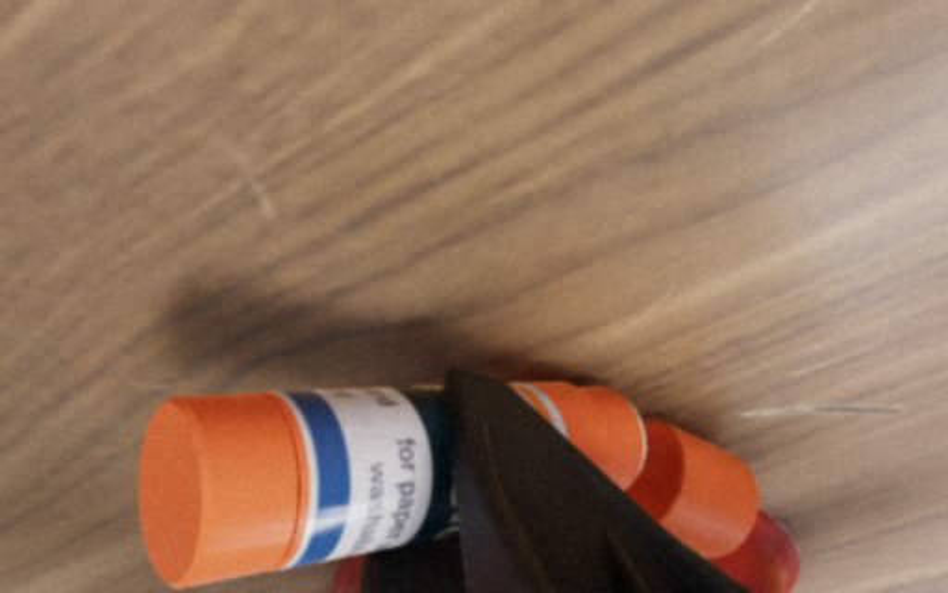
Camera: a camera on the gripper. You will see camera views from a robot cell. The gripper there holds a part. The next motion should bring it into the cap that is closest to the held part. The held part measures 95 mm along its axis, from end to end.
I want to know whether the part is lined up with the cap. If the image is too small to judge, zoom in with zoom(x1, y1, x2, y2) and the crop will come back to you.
zoom(150, 3, 740, 593)
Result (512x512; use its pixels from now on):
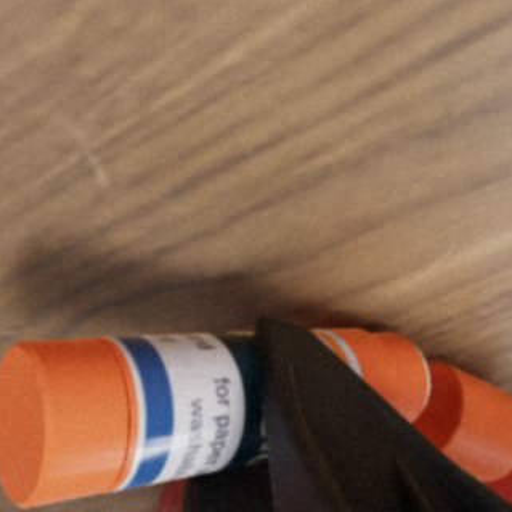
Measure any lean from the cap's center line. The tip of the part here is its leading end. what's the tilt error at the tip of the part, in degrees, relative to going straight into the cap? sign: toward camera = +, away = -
-13°
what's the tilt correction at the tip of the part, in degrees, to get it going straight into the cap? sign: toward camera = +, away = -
+13°
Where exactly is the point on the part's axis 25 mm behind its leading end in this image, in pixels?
(328, 386)
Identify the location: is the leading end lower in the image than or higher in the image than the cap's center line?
higher
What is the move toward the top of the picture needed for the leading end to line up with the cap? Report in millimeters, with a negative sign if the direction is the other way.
-5
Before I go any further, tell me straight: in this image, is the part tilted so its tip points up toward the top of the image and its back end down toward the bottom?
Yes
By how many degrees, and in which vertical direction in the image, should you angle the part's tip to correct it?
19° down
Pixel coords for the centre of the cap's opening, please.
(424, 409)
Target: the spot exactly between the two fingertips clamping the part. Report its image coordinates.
(253, 362)
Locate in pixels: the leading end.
(398, 378)
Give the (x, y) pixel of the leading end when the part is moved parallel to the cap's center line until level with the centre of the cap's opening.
(432, 393)
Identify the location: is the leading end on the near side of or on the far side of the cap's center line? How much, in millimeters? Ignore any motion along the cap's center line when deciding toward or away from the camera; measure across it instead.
1 mm to the near side
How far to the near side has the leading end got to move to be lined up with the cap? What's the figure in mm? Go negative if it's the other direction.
-1
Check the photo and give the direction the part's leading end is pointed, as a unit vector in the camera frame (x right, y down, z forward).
[0.75, 0.05, 0.66]
